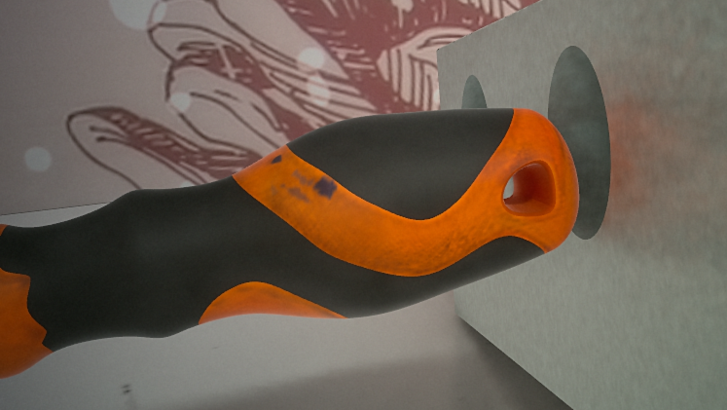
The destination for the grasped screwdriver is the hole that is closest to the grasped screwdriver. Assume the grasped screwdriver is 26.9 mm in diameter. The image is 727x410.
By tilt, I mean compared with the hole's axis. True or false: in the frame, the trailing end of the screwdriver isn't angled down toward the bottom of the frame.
False

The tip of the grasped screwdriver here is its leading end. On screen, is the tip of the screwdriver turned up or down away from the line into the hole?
up

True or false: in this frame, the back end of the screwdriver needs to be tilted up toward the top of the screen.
True

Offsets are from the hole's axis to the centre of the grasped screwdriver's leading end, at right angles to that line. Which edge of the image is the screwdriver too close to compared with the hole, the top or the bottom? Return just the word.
bottom

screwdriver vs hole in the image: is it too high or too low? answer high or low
low

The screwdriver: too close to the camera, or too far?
Too close

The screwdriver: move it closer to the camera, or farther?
Farther

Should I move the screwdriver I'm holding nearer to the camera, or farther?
I should move it farther.
